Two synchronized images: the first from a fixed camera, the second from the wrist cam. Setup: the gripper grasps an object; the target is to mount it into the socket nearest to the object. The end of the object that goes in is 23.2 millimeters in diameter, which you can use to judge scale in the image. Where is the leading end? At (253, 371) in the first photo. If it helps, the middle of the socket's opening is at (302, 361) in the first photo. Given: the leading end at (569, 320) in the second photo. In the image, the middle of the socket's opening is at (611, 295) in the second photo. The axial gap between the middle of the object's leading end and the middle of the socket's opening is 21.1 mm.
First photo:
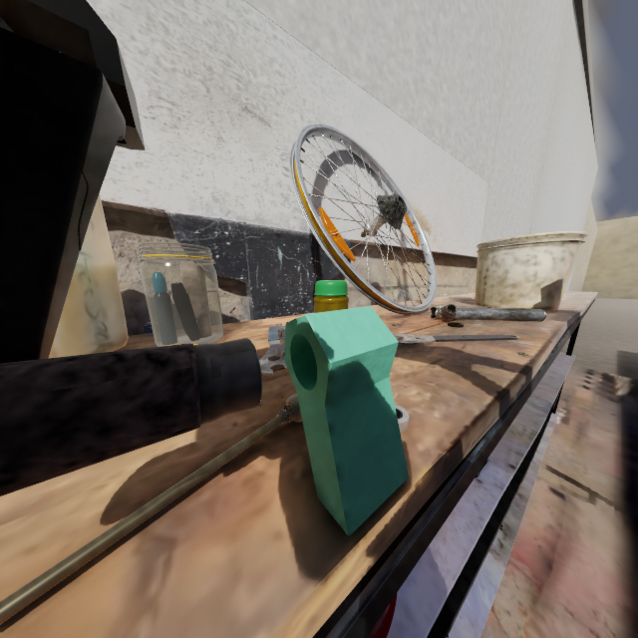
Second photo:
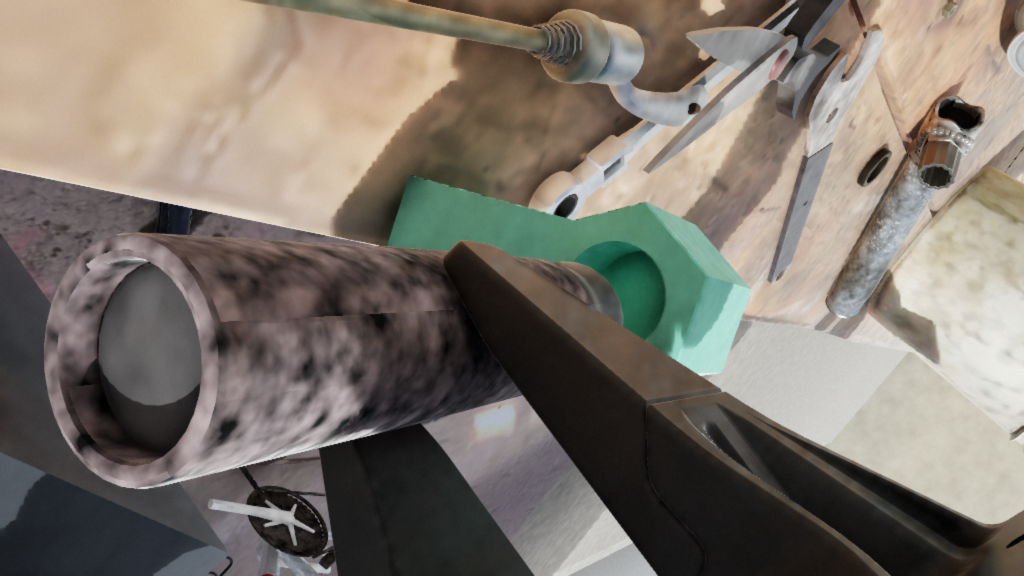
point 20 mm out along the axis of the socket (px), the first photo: (253, 375)
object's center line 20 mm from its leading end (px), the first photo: (178, 388)
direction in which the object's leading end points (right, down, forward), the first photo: [0.81, -0.07, 0.58]
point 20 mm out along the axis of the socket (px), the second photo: (572, 288)
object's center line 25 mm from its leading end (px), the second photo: (508, 325)
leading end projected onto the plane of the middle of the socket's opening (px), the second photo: (611, 324)
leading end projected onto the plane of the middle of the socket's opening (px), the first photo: (307, 356)
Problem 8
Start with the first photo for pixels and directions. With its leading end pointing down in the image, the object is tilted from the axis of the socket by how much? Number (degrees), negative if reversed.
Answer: +2
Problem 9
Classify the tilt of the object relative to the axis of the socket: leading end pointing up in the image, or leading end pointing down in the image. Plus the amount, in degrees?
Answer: 2 degrees down
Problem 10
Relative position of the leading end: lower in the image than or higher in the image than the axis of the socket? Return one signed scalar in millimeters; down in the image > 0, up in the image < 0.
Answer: -1.4
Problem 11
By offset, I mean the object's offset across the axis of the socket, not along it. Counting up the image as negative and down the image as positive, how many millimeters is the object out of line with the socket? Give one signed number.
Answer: -1.4 mm
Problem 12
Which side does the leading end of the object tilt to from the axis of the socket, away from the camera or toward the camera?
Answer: away
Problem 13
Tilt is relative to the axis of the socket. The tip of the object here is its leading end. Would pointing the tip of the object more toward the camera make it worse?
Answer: No
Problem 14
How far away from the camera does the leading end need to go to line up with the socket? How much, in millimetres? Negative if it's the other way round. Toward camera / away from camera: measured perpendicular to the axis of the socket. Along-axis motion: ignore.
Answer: +6.0
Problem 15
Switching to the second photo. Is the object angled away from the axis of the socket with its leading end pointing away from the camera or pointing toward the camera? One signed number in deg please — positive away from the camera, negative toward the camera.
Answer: +2
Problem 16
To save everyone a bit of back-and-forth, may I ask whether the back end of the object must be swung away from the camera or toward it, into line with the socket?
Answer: Away
